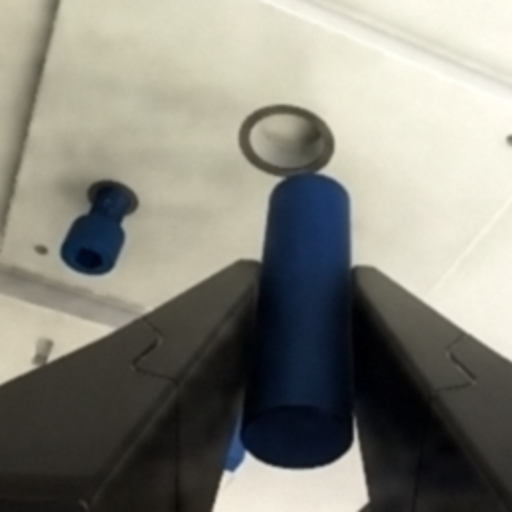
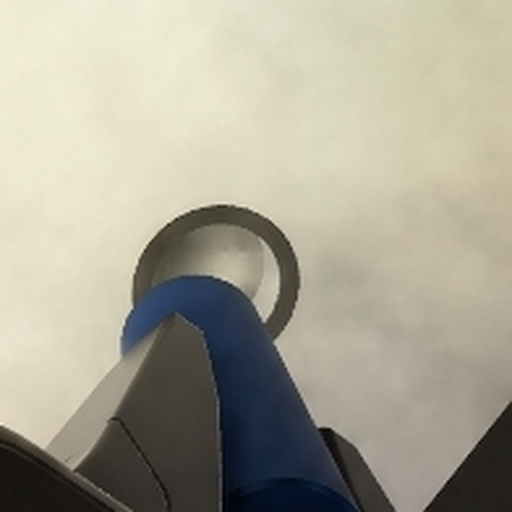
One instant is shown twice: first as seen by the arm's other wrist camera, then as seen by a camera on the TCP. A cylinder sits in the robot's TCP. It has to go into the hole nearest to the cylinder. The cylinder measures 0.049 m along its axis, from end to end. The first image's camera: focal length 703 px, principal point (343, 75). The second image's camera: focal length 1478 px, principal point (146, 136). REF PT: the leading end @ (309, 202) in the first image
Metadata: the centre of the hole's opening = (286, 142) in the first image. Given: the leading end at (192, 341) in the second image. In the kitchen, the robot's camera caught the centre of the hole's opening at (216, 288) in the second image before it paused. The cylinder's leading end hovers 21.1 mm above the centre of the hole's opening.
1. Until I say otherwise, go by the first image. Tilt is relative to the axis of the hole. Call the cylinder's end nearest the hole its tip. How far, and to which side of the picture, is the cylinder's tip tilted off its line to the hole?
3° to the left

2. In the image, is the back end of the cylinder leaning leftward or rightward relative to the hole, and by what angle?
Rightward, 3°
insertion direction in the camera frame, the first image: [0.06, -0.59, 0.81]
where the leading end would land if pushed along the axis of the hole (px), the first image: (319, 133)
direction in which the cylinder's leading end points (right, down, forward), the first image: [0.00, -0.55, 0.84]
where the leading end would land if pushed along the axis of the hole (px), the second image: (155, 279)
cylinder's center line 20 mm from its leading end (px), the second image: (220, 418)
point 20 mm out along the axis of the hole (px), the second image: (257, 347)

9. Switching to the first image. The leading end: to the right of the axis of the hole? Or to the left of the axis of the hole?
right
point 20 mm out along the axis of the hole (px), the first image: (274, 207)

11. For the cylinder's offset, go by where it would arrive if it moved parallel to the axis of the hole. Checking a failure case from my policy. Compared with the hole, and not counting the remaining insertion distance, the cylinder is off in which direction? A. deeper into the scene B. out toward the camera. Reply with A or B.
B

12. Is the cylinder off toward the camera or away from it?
toward

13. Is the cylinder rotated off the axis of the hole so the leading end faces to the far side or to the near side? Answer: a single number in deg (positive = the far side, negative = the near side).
3

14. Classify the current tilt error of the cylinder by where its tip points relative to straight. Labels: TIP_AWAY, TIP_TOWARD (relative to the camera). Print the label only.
TIP_AWAY
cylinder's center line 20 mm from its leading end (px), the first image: (305, 280)

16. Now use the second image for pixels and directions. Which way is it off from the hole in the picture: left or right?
Left

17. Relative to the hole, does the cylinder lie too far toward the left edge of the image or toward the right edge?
It lies too far toward the left edge.
